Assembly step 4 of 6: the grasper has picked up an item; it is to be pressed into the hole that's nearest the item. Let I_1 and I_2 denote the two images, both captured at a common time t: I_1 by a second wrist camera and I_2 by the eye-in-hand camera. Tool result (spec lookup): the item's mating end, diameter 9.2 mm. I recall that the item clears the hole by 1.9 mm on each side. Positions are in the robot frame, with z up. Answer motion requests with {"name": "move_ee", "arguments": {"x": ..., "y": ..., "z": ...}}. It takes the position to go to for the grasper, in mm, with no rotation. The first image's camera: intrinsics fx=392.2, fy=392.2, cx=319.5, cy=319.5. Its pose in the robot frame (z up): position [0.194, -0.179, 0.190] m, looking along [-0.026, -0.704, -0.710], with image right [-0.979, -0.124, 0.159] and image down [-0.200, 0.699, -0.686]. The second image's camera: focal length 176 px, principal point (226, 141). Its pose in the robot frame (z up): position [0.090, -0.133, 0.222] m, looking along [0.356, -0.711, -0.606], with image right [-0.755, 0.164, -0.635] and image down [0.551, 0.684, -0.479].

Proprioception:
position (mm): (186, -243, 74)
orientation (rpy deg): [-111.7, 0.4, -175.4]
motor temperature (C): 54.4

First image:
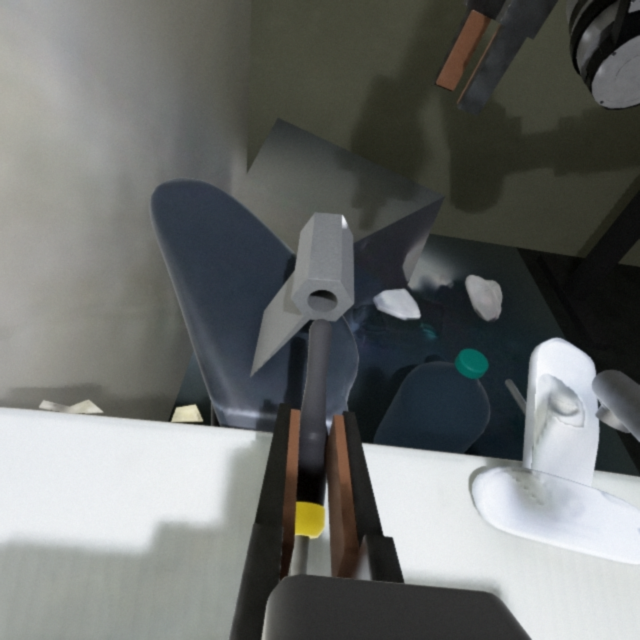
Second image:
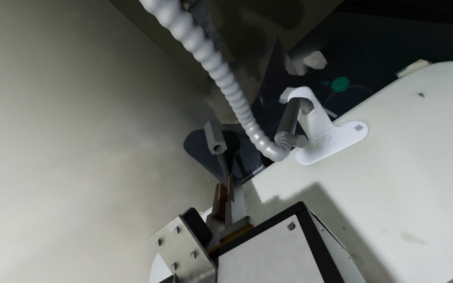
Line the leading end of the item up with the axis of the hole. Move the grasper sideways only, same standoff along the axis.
{"name": "move_ee", "arguments": {"x": 186, "y": -243, "z": 74}}
